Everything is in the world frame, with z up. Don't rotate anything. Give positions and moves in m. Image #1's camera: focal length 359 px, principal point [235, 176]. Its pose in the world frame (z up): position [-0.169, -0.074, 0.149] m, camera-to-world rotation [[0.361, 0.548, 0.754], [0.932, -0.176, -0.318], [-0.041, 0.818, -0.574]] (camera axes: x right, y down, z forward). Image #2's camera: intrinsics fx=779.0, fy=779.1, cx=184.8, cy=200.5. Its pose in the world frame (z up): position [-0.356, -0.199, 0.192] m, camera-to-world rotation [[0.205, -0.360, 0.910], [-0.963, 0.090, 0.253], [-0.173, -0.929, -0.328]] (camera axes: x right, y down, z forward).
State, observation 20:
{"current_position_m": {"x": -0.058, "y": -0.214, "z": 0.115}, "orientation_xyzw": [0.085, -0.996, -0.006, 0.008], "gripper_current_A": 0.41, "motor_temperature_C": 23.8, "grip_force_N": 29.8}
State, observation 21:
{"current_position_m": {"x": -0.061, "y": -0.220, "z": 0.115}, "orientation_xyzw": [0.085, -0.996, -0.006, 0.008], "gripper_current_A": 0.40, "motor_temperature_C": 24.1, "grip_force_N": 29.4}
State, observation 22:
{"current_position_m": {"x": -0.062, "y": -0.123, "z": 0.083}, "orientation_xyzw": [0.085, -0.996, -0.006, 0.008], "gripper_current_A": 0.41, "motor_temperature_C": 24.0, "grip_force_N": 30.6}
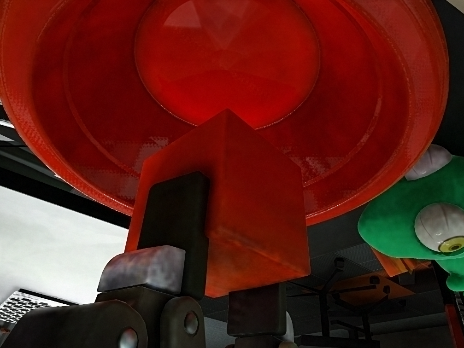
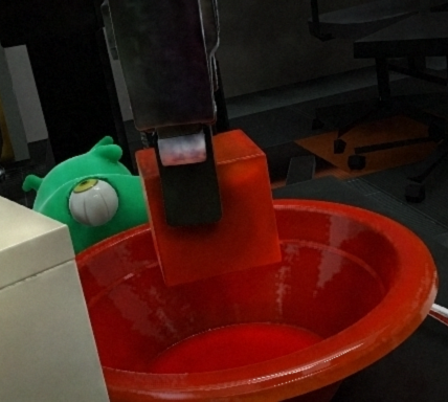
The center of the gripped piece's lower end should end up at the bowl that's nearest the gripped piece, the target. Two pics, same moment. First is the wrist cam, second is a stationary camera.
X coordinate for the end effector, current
-0.062
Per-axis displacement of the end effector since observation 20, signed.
{"x": -0.004, "y": 0.091, "z": -0.032}
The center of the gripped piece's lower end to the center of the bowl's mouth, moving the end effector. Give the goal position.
{"x": -0.064, "y": -0.123, "z": 0.075}
